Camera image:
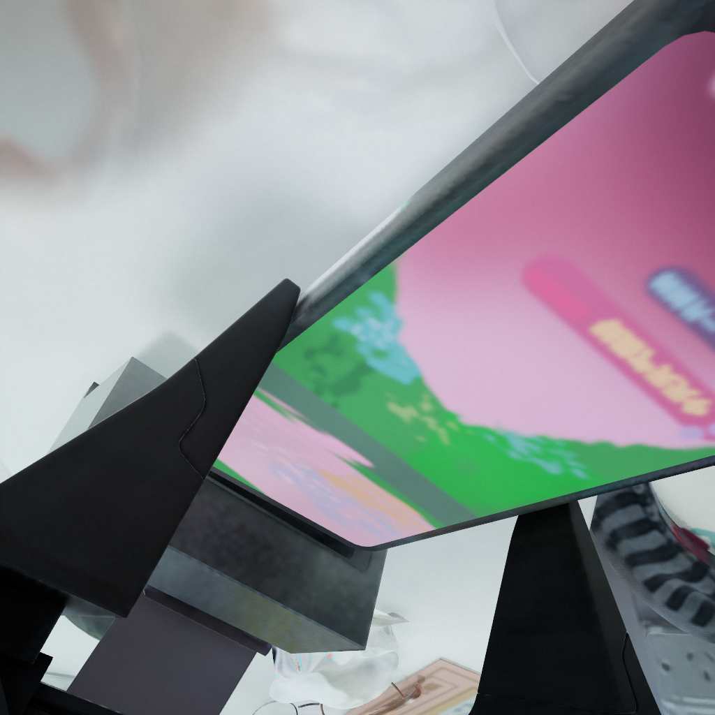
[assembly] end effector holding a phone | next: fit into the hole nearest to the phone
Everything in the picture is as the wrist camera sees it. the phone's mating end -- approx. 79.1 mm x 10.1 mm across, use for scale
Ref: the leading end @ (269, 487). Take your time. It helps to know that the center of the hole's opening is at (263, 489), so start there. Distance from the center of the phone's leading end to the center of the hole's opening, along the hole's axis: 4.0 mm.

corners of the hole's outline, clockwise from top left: (163, 407), (359, 530), (351, 560), (146, 438)
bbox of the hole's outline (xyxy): [146, 407, 359, 560]
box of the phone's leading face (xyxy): [161, 417, 362, 551]
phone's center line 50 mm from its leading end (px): (364, 442)
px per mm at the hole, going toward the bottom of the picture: 3.2
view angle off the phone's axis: 31°
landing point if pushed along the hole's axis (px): (262, 490)
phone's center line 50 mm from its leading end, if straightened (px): (378, 447)

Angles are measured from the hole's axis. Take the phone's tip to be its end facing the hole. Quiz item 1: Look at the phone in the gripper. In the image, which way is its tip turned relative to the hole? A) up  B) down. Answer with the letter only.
B

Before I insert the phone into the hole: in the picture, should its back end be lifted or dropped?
Dropped

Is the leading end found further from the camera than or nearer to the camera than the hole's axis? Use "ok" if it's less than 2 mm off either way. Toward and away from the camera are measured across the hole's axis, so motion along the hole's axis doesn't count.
ok

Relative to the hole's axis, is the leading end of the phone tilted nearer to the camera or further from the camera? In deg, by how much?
further, 4°

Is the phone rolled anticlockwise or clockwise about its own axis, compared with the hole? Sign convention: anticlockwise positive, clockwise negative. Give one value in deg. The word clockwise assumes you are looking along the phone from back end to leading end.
0
